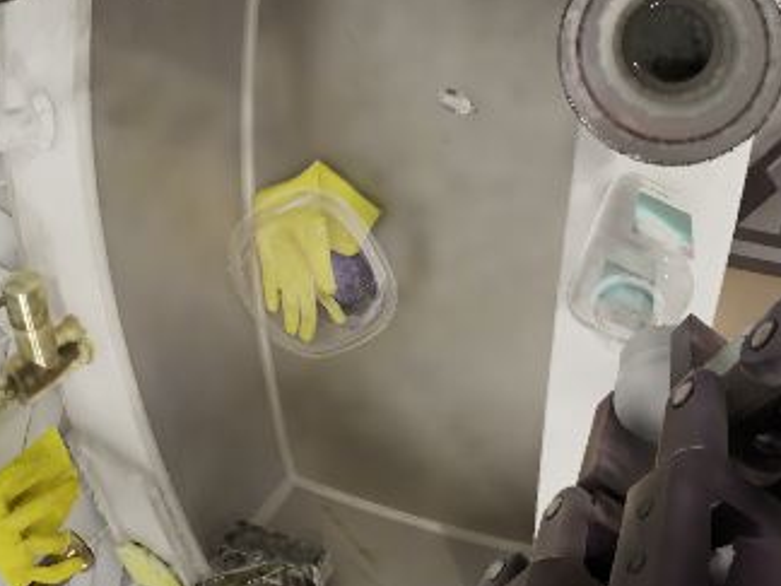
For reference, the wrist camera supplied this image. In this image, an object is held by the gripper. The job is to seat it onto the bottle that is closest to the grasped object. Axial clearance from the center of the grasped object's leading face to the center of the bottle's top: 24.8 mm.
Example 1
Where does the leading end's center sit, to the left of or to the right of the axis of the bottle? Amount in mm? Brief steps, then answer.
Leading end at (664, 364), bottle at (622, 330)
Gap along the axis ≈ 24.8 mm
Pushed straight on, it lands at (666, 318)
Its miss has a component of 41.7 px to the right
Scale that way ≈ 3.41 px/mm
Offset = 41.7 / 3.41 = 12.2 mm
Final answer: 12.2 mm right
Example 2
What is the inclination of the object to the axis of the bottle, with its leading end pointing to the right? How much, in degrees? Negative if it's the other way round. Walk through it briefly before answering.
Leading end at (664, 364)
10 mm back along its center line: (664, 384)
If it were straight, that would be at (663, 386)
The difference has a component of 0.5 px to the right
At about 4.2 px/mm, that's 0.5 / 4.2 = 0.1 mm
Its tail end leans asin(0.1 / 10) = 1° that way, so its leading end points to the left
Final answer: -1
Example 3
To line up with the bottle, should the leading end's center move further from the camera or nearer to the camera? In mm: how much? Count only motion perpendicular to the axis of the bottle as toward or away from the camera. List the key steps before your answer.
Leading end at (664, 364), bottle at (622, 330)
Gap along the axis ≈ 24.8 mm
Pushed straight on, it lands at (666, 318)
Its miss has a component of 16.5 px nearer to the camera
Scale that way ≈ 2.95 px/mm
Offset = 16.5 / 2.95 = 5.6 mm
Final answer: 5.6 mm further
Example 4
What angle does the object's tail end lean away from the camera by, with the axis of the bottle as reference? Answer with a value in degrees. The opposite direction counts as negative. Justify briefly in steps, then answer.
If it were straight, the object would be seen about 33° from end-on
It's seen about 29° from end-on
Its tail end leans 33 - 29 = 4° nearer to the camera, so its leading end points further from the camera
Final answer: -4
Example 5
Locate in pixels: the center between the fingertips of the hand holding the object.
(678, 383)
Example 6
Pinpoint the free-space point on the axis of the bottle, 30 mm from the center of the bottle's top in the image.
(613, 388)
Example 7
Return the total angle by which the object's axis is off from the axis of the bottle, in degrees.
5
